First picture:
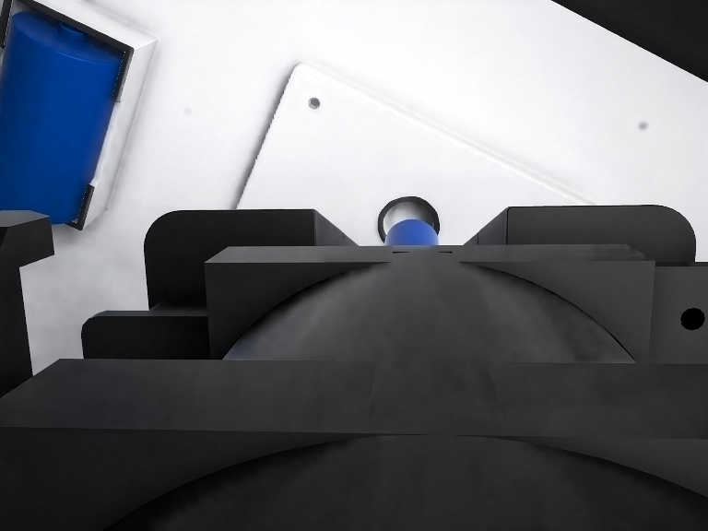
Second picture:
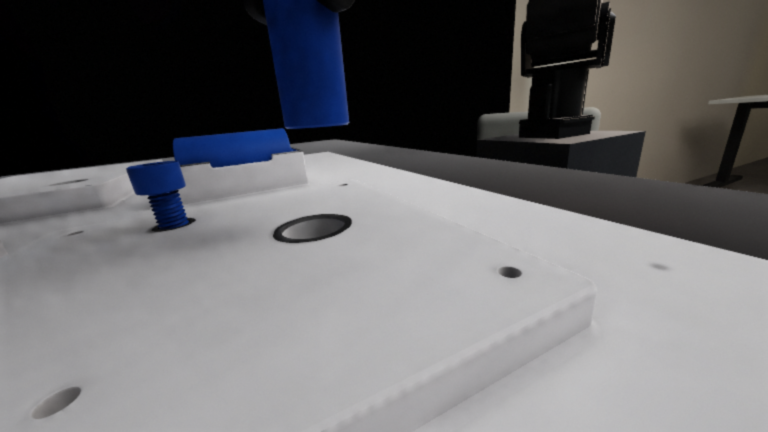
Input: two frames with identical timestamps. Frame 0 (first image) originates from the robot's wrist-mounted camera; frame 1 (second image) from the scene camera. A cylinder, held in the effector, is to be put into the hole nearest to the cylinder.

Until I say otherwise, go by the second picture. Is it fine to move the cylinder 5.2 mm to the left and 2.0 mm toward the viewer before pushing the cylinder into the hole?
Yes. It's already straight, so go ahead.
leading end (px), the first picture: [411, 243]
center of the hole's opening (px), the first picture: [408, 225]
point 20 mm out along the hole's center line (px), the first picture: [406, 251]
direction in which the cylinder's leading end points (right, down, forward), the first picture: [0.08, -0.45, 0.89]
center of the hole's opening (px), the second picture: [313, 226]
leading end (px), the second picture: [317, 126]
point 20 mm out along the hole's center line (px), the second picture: [300, 152]
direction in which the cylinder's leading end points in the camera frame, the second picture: [0.07, 0.94, 0.33]
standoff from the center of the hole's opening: 25.9 mm
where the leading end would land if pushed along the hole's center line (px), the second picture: [332, 221]
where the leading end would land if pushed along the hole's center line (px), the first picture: [413, 210]
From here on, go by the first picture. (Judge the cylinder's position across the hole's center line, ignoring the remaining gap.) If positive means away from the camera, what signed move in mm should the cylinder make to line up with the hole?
+5.4 mm
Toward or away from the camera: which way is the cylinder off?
Toward the camera
